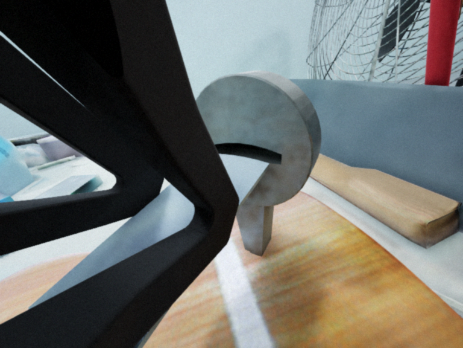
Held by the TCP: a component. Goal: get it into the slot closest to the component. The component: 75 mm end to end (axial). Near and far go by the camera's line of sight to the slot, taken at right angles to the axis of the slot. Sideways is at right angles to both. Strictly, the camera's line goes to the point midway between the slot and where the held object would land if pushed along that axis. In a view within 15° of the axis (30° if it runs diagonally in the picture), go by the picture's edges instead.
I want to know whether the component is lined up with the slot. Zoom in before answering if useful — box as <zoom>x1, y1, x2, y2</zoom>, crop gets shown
<zoom>110, 80, 320, 290</zoom>
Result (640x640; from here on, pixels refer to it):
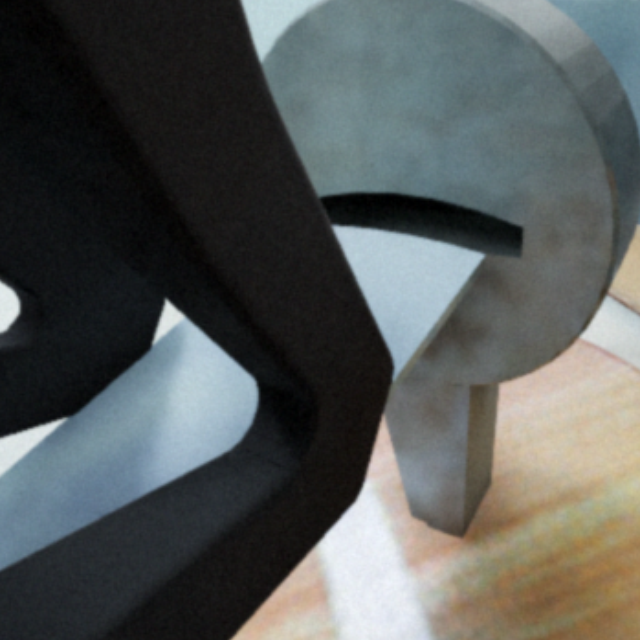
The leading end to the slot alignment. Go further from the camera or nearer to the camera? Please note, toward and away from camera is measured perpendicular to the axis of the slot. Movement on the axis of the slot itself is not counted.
Nearer
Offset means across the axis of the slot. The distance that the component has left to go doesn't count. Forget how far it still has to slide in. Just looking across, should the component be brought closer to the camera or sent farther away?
closer
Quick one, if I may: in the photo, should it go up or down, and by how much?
Up, 1.0 mm
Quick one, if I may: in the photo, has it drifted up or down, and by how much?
Down, 1.0 mm
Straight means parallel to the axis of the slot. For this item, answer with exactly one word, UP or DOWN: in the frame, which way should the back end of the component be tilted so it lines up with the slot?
UP
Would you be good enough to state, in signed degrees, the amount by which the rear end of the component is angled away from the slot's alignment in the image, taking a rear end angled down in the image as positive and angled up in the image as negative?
+6.1°
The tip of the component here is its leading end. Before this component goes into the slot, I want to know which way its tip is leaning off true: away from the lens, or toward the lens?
Toward the lens
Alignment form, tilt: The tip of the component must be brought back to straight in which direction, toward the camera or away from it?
The tip must be brought back 6.1° away from the camera.
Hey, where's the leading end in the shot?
[379, 239]
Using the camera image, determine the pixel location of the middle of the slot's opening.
[396, 218]
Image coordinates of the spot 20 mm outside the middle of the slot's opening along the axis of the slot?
[314, 281]
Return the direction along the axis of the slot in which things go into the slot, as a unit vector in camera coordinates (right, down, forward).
[0.53, -0.47, 0.70]
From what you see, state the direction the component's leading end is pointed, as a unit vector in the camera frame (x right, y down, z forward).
[0.52, -0.59, 0.61]
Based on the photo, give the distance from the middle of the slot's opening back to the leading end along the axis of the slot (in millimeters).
1.5 mm
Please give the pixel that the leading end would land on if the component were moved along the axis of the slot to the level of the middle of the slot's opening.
[384, 235]
